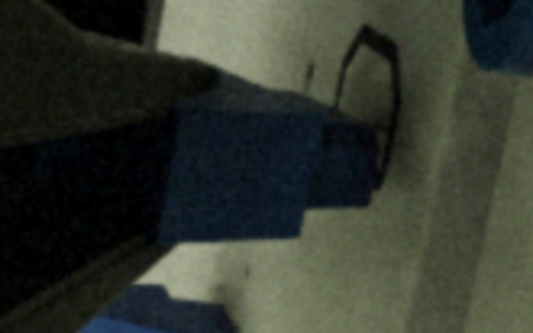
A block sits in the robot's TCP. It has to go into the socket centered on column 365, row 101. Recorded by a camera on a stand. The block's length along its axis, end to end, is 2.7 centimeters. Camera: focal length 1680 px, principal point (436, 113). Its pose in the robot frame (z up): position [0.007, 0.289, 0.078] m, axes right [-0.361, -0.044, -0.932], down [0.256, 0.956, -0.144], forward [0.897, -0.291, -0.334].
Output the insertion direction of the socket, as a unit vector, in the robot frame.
[0.00, 0.00, -1.00]
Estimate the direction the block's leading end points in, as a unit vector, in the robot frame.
[0.39, -0.22, -0.90]
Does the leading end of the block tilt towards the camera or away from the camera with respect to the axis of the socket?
away
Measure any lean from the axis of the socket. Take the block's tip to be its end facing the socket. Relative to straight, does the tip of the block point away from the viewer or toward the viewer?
away
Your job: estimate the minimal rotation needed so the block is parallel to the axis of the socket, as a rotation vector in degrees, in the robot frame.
[13, 23, 0]
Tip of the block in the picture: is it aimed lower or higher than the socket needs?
higher
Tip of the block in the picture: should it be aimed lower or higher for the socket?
lower
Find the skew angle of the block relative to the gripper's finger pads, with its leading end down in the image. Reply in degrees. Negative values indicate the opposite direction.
0
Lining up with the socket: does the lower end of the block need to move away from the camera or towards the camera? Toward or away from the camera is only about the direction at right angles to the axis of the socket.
away
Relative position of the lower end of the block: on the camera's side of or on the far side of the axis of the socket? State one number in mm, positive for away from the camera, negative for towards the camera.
-12
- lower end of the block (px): (324, 144)
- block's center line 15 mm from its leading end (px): (205, 144)
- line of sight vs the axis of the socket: 73 degrees
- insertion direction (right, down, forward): [0.93, 0.14, 0.33]
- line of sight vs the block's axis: 49 degrees
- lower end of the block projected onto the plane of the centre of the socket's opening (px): (392, 154)
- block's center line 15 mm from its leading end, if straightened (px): (179, 123)
